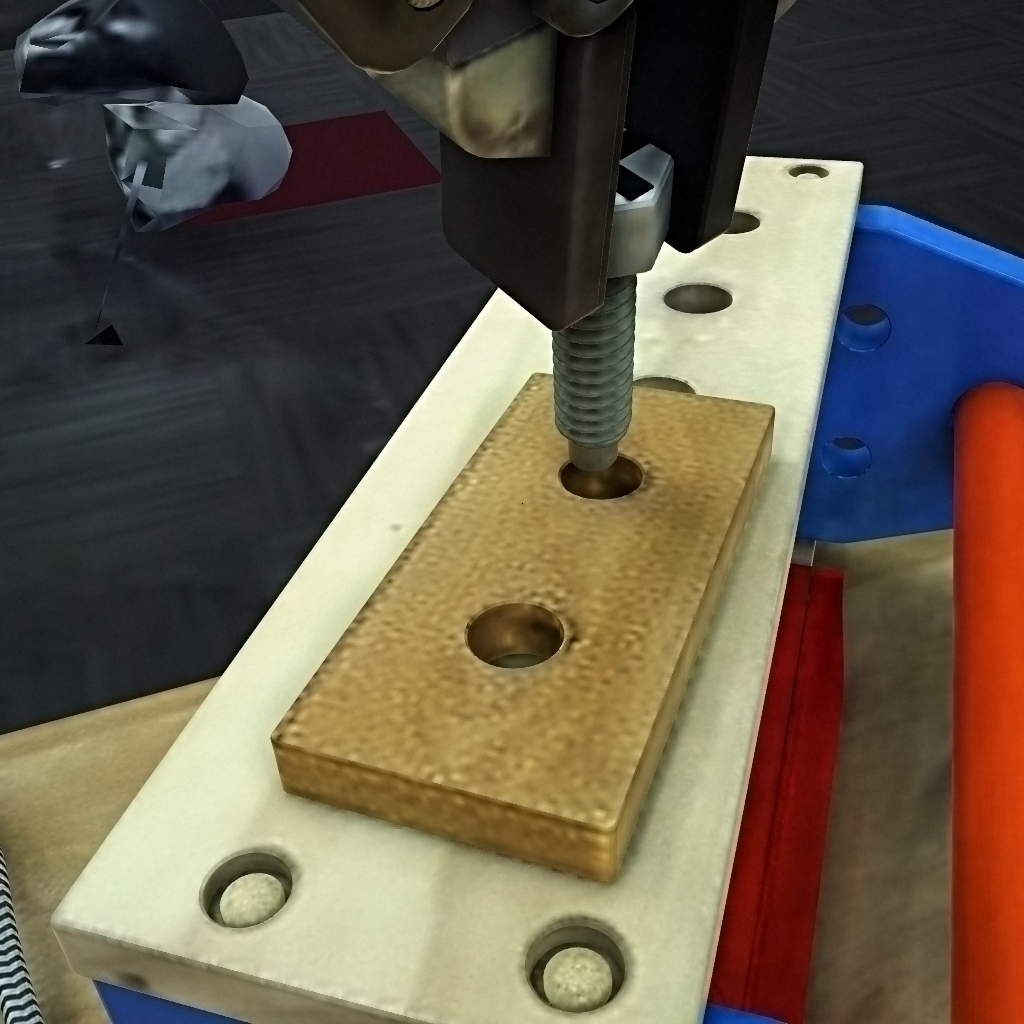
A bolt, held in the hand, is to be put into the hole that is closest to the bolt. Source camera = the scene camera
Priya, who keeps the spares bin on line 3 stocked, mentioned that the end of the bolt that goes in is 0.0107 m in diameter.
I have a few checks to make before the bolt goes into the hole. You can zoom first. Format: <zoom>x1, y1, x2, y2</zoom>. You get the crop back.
<zoom>360, 210, 770, 620</zoom>
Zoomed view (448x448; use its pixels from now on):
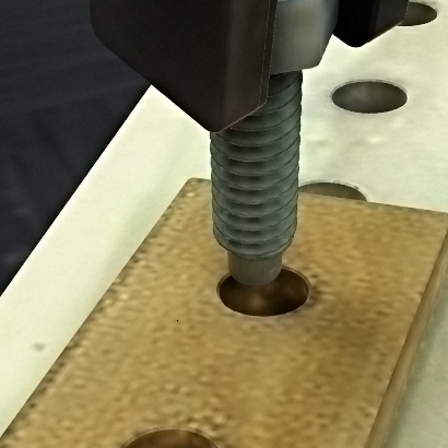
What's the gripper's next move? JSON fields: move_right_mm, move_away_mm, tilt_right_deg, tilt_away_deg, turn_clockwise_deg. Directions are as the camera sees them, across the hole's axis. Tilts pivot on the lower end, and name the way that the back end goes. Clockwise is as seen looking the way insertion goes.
{"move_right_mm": 1.2, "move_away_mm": -1.7, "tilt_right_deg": -1, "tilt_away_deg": 16, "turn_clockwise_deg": 0}
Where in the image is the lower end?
[254, 267]
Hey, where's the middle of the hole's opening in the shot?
[263, 289]
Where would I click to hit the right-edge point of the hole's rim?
[309, 288]
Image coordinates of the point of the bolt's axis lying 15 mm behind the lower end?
[254, 190]
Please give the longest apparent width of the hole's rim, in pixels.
90
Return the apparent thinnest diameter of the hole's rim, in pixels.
50
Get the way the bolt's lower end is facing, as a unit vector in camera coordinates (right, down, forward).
[0.05, 0.61, 0.79]
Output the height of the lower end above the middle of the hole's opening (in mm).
2.4
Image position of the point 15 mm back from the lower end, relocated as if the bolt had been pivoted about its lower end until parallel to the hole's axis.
[252, 170]
